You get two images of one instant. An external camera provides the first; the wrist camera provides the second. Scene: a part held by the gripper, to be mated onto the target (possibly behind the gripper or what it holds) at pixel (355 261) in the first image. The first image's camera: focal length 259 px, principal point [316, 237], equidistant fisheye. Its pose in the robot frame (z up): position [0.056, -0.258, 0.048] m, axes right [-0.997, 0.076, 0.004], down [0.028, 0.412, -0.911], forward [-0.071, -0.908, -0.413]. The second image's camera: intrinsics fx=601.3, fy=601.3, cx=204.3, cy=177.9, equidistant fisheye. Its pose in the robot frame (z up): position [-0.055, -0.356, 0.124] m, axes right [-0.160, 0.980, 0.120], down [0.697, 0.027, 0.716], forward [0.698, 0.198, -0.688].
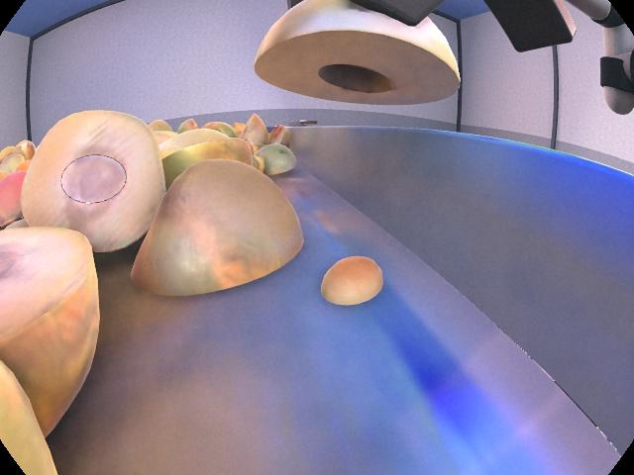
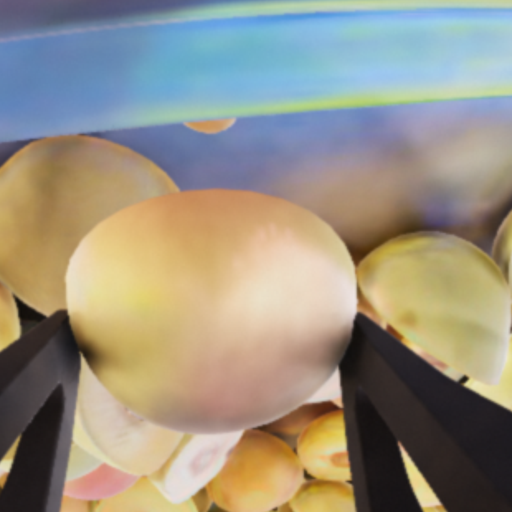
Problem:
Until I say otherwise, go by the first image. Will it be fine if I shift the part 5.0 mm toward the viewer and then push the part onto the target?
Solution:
No. Tilt the part's back end 3 degrees to the left and 9 degrees toward the viewer, pivoting on its leading end. Then make that move, and push it straight on.

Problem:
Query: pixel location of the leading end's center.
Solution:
[356, 79]

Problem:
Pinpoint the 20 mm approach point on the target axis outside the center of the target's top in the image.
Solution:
[359, 198]

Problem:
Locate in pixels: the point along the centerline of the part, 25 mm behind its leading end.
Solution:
[360, 9]

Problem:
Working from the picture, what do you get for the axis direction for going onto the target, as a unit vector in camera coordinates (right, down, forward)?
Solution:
[0.00, 0.91, 0.41]

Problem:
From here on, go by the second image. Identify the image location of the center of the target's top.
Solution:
[206, 116]

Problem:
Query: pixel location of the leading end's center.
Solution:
[212, 297]

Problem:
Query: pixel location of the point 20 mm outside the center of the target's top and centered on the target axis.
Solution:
[217, 172]

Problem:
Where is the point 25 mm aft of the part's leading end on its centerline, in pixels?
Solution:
[213, 412]

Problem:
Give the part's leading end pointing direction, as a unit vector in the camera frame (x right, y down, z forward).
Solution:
[0.01, -0.64, 0.77]

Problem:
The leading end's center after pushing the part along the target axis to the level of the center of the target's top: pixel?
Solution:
[185, 117]

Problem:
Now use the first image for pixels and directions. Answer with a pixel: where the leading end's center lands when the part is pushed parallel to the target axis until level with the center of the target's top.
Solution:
[349, 253]

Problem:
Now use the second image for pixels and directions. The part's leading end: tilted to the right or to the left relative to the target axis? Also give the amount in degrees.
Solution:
Right, 6 degrees
